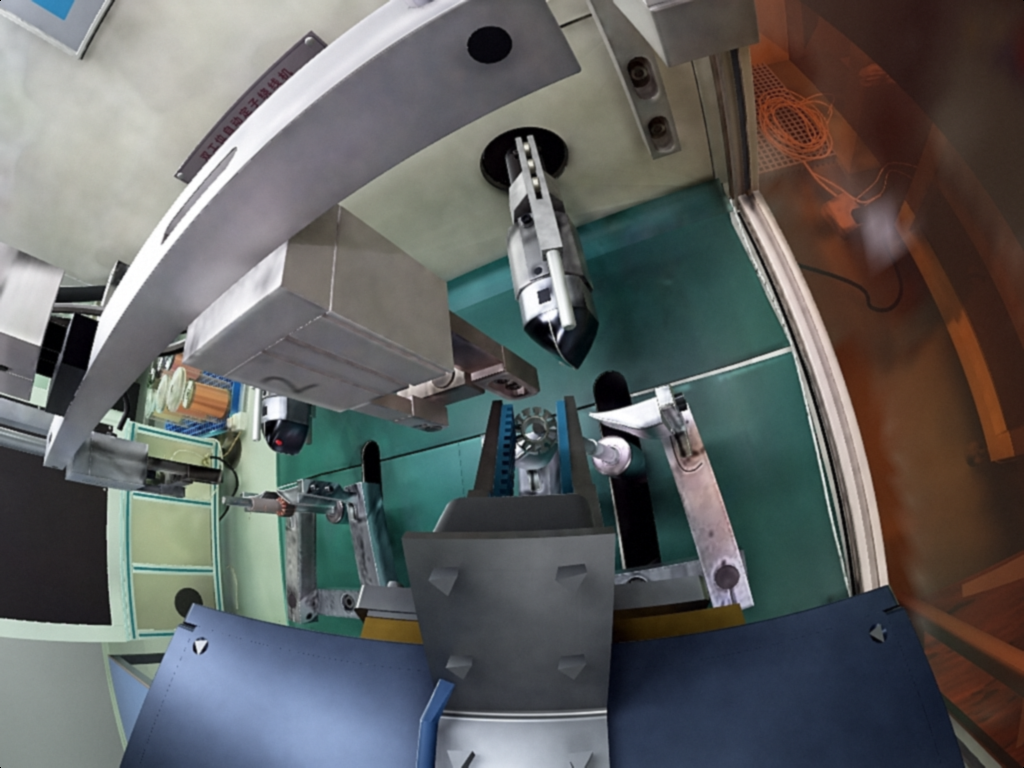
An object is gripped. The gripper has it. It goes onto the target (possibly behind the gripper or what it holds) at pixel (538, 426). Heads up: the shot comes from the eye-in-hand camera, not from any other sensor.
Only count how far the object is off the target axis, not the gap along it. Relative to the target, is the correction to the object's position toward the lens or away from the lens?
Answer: Away from the lens
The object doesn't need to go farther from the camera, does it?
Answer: Yes, it does.
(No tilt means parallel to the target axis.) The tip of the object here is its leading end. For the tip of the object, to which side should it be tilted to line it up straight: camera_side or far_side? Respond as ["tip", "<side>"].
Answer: ["tip", "camera_side"]
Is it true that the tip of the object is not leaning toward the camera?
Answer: Yes
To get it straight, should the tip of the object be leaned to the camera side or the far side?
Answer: Lean it 21° to the camera side.
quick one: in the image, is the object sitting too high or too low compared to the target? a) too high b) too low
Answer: b
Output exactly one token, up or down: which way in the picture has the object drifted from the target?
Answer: down
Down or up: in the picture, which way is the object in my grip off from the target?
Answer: down
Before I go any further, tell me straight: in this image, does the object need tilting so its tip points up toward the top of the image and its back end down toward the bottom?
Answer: Yes
